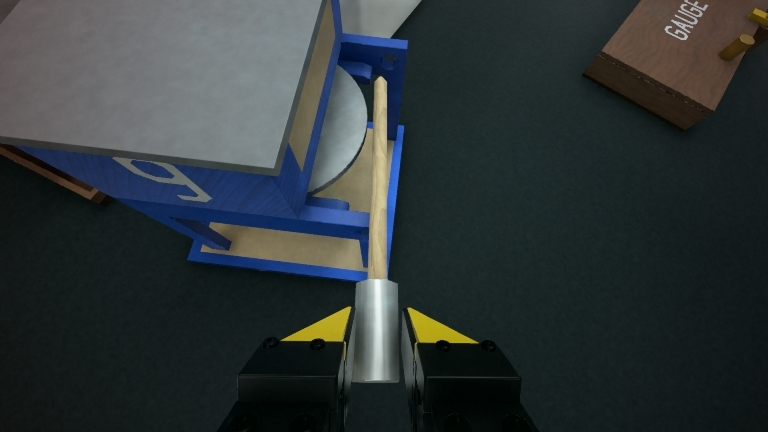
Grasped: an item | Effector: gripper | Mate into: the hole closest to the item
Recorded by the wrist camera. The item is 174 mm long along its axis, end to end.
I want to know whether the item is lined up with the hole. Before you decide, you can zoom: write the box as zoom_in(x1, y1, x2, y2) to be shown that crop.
zoom_in(330, 20, 430, 120)
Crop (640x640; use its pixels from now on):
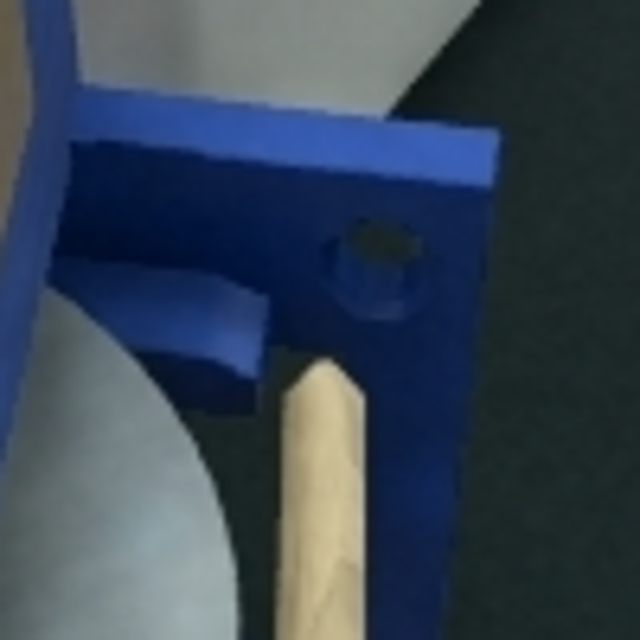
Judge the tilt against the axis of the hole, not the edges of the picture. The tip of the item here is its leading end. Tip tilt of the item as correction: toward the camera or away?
As correction, the tip should be tilted 11° toward the camera.
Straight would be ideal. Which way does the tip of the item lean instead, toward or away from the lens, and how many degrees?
Away from the lens, 11°
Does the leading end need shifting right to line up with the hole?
Yes
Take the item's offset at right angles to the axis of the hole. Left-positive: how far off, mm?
3.9 mm
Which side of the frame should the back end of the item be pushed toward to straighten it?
Left
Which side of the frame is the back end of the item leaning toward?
Right
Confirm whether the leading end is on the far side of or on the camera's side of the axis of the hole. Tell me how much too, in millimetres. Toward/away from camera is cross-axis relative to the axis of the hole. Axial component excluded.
Far side, 2.8 mm
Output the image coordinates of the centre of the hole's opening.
(379,271)
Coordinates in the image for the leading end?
(325,375)
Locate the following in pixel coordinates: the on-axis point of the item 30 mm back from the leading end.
(321,574)
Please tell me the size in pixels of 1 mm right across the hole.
9.7
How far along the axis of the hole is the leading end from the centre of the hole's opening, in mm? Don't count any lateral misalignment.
12.2 mm
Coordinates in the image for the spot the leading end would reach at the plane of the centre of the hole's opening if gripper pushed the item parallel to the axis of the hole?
(339,286)
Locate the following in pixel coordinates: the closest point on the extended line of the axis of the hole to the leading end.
(366,361)
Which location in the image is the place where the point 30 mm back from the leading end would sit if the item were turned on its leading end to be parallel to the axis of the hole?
(288,612)
